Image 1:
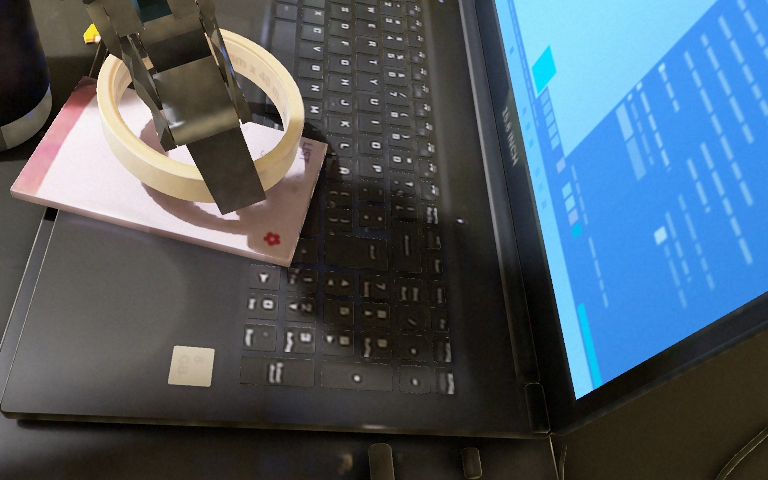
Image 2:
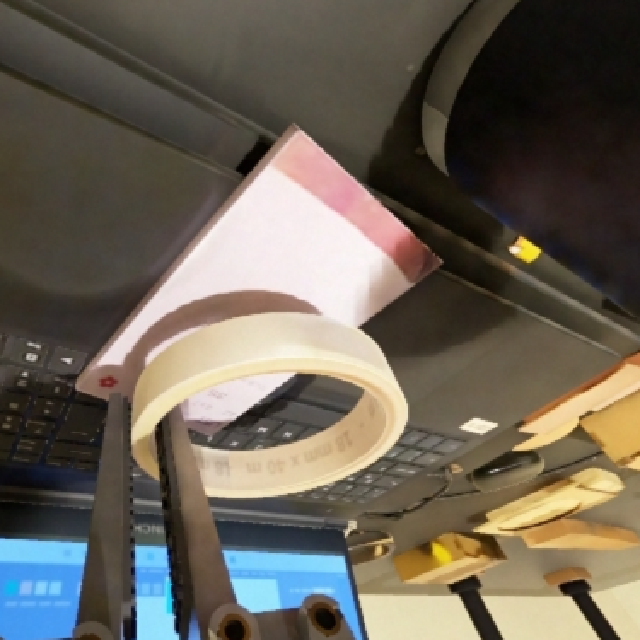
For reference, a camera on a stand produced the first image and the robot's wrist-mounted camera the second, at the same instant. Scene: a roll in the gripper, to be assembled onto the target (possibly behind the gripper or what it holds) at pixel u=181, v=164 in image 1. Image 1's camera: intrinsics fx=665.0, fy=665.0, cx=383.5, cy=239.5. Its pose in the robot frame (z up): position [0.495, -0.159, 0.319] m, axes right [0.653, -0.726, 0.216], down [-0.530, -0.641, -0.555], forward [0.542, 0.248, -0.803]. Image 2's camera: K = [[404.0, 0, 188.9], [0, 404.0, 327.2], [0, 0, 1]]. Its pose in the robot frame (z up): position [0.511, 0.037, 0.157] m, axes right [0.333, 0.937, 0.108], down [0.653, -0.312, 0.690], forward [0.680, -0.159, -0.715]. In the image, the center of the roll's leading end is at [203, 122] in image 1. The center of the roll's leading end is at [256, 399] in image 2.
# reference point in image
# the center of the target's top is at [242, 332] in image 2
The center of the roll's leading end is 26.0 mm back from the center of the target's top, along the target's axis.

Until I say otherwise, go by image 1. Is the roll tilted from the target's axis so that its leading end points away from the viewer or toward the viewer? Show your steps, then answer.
Leading end at [203, 122]
10 mm back along its center line: [204, 109]
If it were straight, that would be at [203, 108]
The difference has a component of 1.3 px toward the viewer
At about 1.49 px/mm, that's 1.3 / 1.49 = 0.9 mm
Its rear end leans asin(0.9 / 10) = 5° that way, so its leading end points away from the viewer
Answer: away

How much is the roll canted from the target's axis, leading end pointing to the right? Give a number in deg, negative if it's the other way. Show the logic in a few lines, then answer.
Leading end at [203, 122]
10 mm back along its center line: [204, 109]
If it were straight, that would be at [203, 108]
The difference has a component of 0.6 px to the right
At about 2.12 px/mm, that's 0.6 / 2.12 = 0.3 mm
Its rear end leans asin(0.3 / 10) = 2° that way, so its leading end points to the left
Answer: -2

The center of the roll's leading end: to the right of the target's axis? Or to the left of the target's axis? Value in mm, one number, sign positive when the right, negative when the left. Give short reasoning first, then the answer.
Leading end at [203, 122], target at [181, 164]
Gap along the axis ≈ 26.0 mm
Pushed straight on, it lands at [203, 156]
Its miss has a component of 21.9 px to the right
Scale that way ≈ 1.97 px/mm
Offset = 21.9 / 1.97 = 11.1 mm
Answer: 11.1

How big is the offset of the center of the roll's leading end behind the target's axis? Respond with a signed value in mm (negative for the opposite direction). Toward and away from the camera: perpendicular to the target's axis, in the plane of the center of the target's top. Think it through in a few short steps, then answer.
Image 1: leading end at [203, 122], target at [181, 164]
Image 2: leading end at [256, 399], target at [242, 332]
Let g be the gap along the axis, d the offset away from image 1's camera, and s the offset to the right in image 1
s ≈ 11.1 mm
In image 1 it looks 20.7 mm out along the axis: 0.64 g + 0.77 d - 0.02 s = 20.7
In image 2 it looks -1.8 mm across the axis (right is positive): 0.82 d - 0.57 s = -1.8
Solving: g = 26.0 mm, d = 5.5 mm
Answer: 5.5

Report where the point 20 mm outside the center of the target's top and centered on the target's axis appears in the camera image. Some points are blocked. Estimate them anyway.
[180, 138]

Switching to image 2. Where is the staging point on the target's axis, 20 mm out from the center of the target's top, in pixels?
[252, 368]

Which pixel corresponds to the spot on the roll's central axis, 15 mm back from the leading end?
[262, 433]

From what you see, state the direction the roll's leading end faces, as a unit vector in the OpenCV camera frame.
[-0.02, -0.69, 0.72]

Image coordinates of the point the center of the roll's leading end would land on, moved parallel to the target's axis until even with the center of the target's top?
[243, 351]
